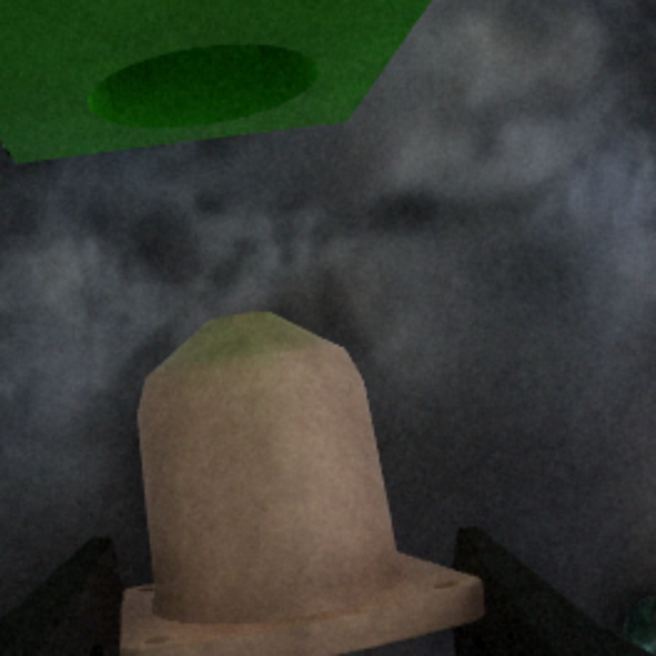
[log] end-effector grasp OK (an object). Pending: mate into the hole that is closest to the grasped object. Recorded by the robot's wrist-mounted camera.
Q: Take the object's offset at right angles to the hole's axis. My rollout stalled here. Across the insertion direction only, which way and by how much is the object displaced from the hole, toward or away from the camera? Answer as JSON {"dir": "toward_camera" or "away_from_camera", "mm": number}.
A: {"dir": "away_from_camera", "mm": 3}

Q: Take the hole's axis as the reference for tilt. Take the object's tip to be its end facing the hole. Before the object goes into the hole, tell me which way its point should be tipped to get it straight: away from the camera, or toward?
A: Toward

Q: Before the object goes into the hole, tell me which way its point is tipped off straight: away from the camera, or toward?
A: Away

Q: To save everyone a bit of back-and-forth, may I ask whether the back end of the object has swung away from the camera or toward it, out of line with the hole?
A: Toward
